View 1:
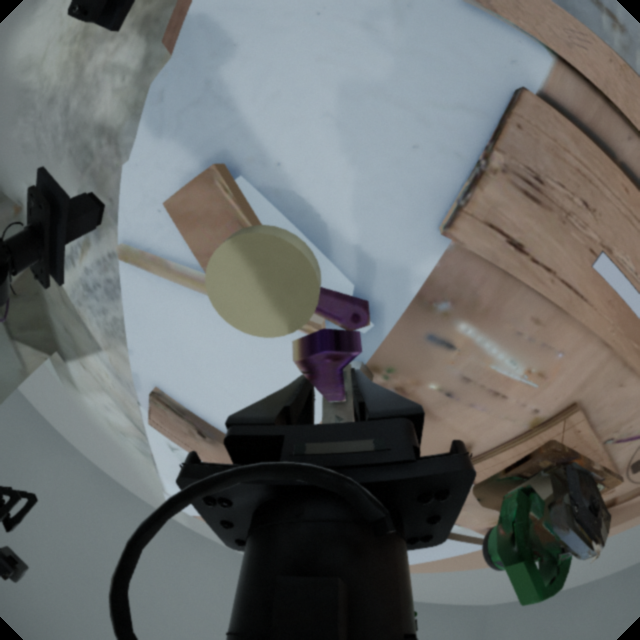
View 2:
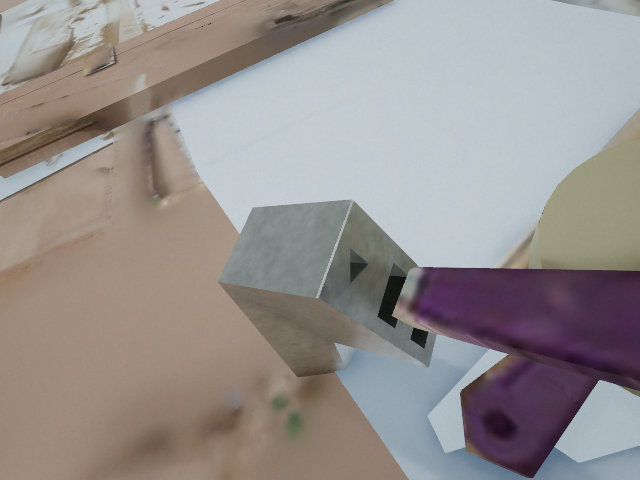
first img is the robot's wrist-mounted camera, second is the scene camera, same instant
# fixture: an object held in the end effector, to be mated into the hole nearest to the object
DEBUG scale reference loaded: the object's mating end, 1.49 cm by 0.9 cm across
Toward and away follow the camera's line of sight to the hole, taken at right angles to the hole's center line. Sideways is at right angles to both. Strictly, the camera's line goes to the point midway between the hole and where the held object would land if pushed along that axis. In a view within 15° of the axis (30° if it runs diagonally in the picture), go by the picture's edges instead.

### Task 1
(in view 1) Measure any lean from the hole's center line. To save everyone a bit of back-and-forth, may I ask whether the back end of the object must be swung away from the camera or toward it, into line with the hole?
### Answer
Away

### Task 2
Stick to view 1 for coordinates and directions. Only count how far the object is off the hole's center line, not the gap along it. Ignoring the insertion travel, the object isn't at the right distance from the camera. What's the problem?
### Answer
It's too close to the camera.

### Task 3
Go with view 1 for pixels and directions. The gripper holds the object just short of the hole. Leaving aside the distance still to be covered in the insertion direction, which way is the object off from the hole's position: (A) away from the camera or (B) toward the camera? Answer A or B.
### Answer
B
